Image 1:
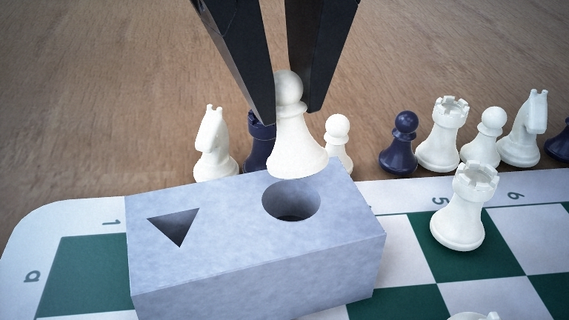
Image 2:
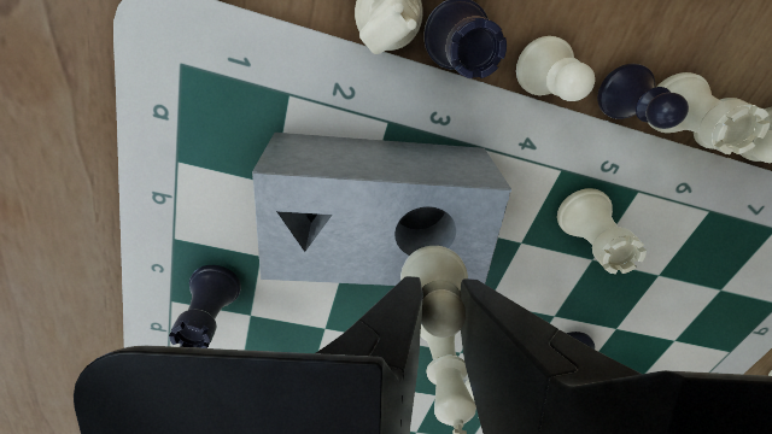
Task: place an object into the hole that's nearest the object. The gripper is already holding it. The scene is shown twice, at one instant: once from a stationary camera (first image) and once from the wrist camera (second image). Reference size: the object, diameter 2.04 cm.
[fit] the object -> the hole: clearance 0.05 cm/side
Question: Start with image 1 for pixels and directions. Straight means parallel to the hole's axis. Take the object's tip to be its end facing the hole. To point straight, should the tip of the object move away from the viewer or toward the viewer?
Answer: away
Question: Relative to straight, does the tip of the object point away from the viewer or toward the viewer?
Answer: toward
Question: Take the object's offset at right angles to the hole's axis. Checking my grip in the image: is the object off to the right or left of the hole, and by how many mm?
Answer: Right, 1.9 mm
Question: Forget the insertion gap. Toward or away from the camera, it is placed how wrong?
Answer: Too much toward the camera
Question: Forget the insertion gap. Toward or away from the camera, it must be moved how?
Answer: Away from the camera
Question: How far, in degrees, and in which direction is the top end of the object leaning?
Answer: 12° to the left
